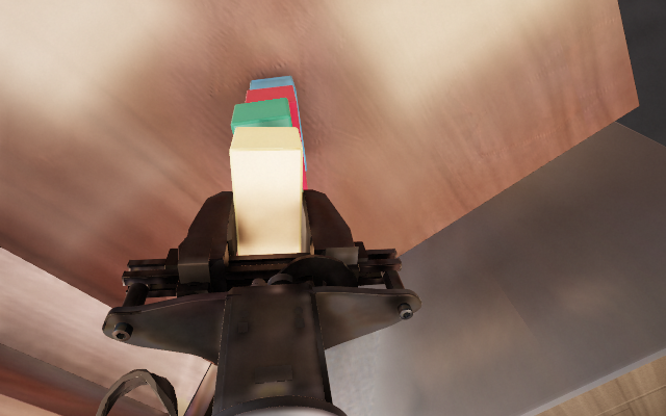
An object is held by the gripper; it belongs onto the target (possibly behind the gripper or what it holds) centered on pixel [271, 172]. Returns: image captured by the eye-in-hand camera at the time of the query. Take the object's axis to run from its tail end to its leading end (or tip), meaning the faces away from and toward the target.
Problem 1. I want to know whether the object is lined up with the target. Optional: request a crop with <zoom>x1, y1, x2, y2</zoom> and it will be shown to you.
<zoom>150, 30, 360, 240</zoom>
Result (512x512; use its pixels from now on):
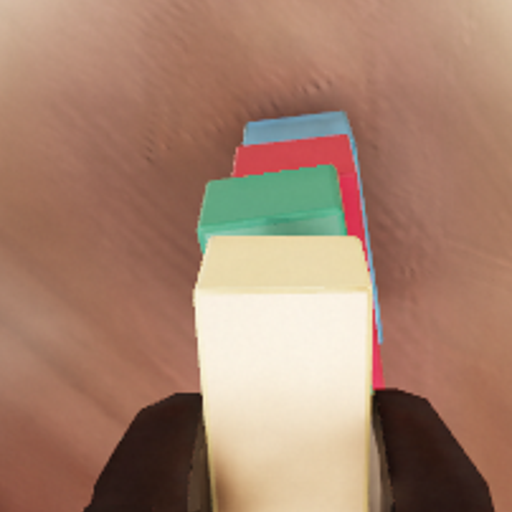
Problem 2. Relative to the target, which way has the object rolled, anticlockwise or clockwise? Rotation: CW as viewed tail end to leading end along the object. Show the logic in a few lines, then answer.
Across its leading end, its midline runs from (217, 382) to (359, 380)
Matched to the target, that would run from (219, 393) to (358, 370)
So it's rolled about 9° clockwise
Answer: Clockwise
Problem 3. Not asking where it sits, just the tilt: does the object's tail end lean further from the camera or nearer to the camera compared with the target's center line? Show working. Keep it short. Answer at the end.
If it were straight, the object would be seen about 31° from end-on
It's seen about 25° from end-on
Its tail end leans 31 - 25 = 6° nearer to the camera, so its leading end points further from the camera
Answer: Nearer
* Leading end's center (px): (289, 381)
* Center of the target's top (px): (296, 347)
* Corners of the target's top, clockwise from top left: (193, 228), (344, 206), (383, 446), (256, 467)
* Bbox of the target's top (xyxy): [193, 206, 383, 467]
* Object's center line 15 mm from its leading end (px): (290, 415)
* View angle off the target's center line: 29°
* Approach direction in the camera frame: [-0.15, -0.56, 0.81]
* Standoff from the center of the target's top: 15.3 mm
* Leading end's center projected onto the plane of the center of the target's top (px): (288, 345)
